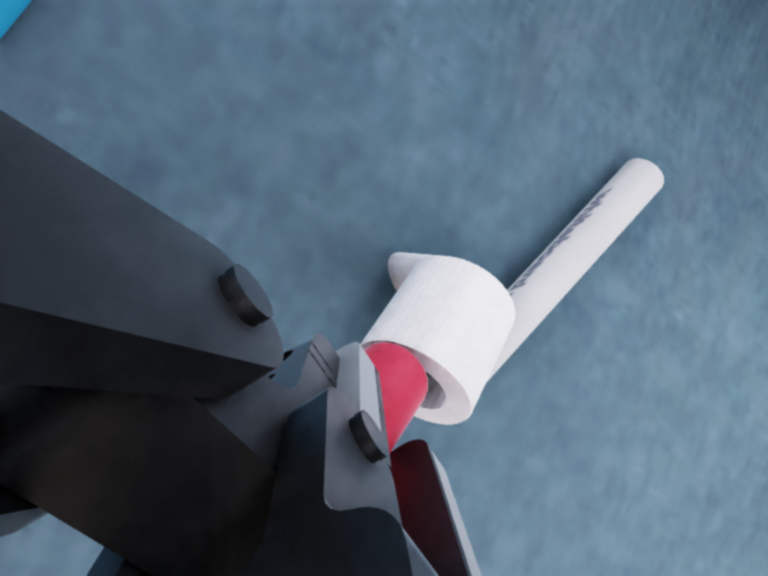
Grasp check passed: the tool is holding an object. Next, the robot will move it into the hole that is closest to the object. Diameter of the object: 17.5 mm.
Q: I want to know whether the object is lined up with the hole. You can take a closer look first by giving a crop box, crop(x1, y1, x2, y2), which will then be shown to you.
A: crop(300, 290, 450, 440)
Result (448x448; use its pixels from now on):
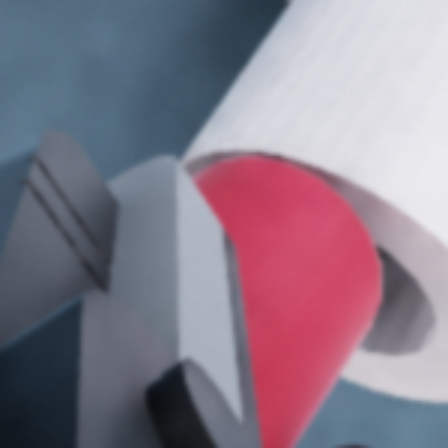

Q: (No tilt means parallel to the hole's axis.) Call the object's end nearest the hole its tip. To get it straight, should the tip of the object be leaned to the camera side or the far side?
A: Lean it 20.0° to the camera side.

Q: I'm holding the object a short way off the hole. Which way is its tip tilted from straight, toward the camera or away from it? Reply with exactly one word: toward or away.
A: away

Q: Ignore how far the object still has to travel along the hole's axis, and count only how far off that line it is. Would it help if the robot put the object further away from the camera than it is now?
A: Yes

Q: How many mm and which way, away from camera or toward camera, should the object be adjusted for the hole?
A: 6.0 mm away from the camera.

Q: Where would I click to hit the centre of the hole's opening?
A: (331,282)

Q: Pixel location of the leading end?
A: (281,249)

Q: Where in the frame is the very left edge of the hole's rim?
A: (233,221)

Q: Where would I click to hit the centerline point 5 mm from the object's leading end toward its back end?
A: (253,285)

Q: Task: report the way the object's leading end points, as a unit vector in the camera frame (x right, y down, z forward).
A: [0.44, -0.40, 0.80]

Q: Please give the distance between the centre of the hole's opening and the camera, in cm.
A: 12.0 cm

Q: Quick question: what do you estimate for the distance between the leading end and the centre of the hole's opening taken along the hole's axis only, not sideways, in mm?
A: 3.0 mm

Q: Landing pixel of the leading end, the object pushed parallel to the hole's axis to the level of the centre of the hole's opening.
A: (299,220)
